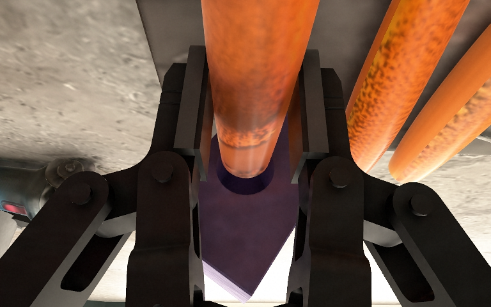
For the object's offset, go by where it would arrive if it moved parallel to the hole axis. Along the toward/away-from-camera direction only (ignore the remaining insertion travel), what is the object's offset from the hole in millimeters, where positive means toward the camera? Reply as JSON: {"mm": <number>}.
{"mm": -4}
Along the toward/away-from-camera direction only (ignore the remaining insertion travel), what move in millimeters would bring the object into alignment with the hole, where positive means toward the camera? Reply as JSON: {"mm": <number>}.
{"mm": 4}
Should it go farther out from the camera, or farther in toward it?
Farther in toward the camera, 4 mm.
